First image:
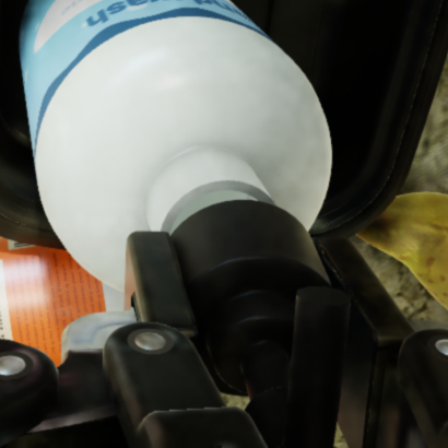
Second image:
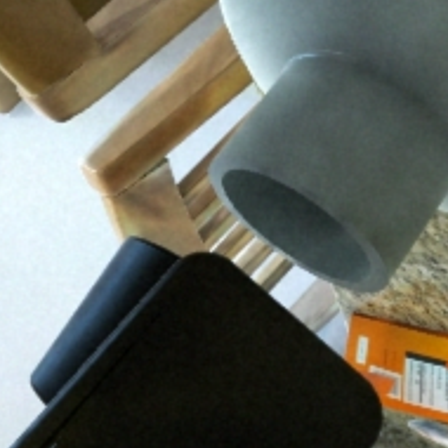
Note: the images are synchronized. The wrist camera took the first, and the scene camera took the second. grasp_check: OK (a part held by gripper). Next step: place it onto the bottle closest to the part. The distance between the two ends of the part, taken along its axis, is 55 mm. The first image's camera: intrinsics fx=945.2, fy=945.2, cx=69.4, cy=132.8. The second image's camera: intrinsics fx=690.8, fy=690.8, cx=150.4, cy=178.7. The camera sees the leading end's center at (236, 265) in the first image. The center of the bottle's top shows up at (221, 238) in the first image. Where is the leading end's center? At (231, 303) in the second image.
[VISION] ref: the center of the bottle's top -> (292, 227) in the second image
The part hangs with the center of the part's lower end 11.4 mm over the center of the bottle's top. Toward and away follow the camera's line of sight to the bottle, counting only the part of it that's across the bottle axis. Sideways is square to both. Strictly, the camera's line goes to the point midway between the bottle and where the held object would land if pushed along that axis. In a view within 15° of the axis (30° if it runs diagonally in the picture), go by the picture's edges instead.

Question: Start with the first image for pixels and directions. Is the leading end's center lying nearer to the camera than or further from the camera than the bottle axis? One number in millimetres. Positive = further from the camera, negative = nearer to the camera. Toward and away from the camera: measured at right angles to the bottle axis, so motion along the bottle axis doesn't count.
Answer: -0.4
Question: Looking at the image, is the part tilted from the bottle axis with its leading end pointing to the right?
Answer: Yes
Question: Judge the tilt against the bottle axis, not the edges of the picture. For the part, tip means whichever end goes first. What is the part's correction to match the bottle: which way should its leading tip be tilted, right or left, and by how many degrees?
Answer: Left, 6.7 degrees
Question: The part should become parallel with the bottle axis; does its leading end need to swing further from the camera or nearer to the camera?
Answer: Further
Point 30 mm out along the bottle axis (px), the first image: (267, 324)
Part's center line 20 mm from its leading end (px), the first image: (257, 335)
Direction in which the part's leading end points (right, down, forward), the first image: [0.00, -0.42, 0.91]
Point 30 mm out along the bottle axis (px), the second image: (129, 447)
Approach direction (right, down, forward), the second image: [0.62, -0.74, 0.26]
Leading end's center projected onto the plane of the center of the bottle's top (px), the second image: (289, 226)
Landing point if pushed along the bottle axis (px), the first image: (221, 236)
